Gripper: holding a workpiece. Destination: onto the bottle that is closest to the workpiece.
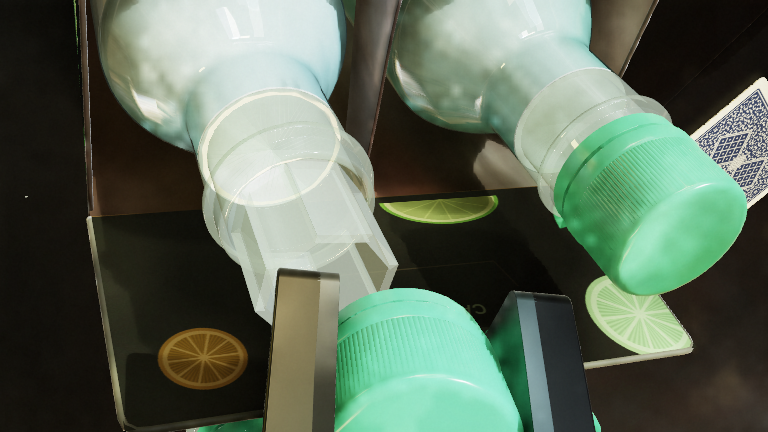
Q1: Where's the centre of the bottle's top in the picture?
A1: (327, 287)

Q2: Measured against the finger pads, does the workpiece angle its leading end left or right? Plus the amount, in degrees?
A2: Left, 1°

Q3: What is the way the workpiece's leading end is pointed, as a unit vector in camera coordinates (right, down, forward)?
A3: [-0.11, -0.39, 0.91]

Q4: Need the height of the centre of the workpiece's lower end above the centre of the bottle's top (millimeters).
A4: 9.7 mm

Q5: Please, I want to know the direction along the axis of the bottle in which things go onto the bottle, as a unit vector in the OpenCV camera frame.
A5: [-0.34, -0.64, 0.69]

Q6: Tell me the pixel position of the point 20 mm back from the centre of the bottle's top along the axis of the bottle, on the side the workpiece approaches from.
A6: (377, 407)

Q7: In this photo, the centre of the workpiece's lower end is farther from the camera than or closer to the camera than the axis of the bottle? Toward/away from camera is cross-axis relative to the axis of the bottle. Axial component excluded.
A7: Farther

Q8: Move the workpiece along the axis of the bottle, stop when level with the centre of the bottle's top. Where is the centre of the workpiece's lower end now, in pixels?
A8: (375, 314)

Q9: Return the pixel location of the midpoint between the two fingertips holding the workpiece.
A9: (408, 319)

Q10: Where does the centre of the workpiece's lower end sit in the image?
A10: (398, 366)

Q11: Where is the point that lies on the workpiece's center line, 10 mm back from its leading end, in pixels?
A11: (409, 412)

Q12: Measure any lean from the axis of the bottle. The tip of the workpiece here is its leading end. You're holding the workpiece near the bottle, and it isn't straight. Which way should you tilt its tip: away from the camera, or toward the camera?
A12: toward

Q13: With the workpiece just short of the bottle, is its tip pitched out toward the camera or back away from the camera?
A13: Back away from the camera

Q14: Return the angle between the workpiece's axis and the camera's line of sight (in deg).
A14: 35°
